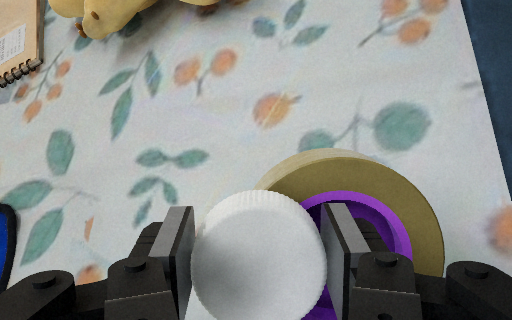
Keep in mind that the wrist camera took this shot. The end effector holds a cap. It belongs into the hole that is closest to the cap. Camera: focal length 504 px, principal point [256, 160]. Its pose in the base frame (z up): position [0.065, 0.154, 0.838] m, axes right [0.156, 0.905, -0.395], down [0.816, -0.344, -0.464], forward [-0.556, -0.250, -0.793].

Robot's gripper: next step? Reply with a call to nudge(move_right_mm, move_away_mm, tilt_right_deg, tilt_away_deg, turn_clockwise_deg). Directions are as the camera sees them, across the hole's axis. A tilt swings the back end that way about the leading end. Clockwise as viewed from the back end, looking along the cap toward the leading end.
nudge(25.0, 11.1, 0, -4, 0)
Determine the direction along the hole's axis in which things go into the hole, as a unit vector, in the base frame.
[-0.66, -0.20, -0.73]
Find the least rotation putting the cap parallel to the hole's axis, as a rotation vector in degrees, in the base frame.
[0, -4, 1]
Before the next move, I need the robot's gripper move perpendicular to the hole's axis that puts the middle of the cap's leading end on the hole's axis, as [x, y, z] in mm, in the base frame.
[7.6, 22.7, -13.1]
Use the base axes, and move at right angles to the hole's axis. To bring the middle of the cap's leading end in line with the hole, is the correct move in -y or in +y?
+y
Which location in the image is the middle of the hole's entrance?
[340, 261]
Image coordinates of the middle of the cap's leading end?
[258, 250]
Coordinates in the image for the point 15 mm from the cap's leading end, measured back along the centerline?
[258, 269]
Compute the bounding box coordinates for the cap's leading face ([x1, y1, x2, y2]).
[195, 189, 321, 308]
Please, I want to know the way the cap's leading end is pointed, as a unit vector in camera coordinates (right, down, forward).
[-0.01, -0.19, 0.98]
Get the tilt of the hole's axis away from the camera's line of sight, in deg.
21 degrees
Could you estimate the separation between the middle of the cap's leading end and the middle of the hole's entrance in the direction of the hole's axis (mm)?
2.6 mm
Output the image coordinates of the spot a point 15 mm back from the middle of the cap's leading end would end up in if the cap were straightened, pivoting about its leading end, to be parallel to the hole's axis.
[258, 266]
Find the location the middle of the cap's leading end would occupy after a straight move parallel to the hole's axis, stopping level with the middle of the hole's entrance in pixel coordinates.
[258, 248]
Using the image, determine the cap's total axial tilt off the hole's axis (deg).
4 degrees
